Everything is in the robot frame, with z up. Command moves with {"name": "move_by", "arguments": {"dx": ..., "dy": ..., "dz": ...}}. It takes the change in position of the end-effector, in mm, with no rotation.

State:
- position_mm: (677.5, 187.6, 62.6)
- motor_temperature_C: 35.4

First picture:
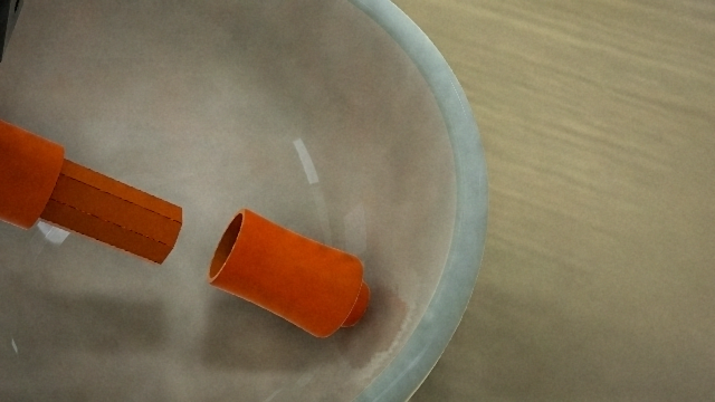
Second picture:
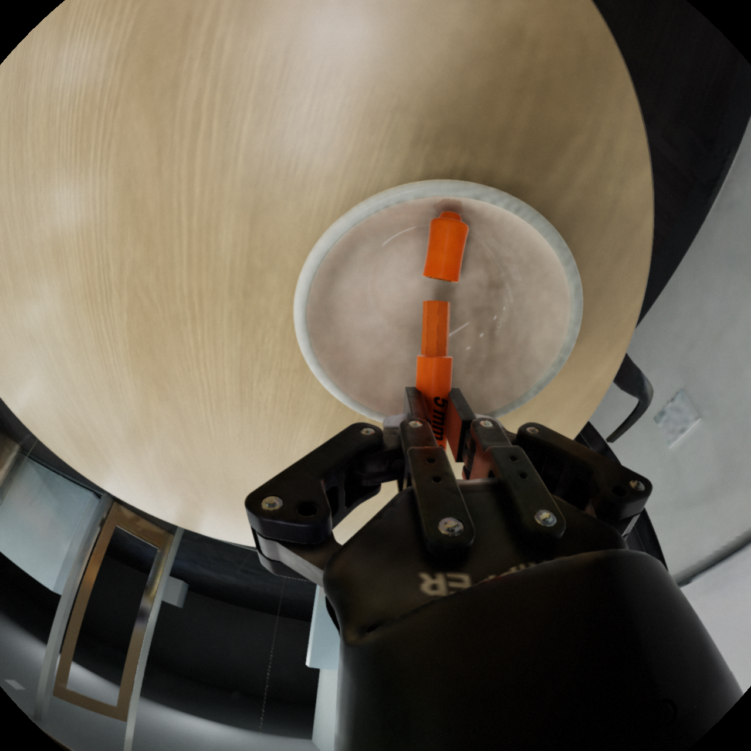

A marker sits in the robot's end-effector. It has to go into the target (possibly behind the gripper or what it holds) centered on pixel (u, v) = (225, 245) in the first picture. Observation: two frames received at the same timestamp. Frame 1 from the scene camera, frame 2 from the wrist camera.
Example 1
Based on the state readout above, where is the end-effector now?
(677.5, 187.6, 62.6)
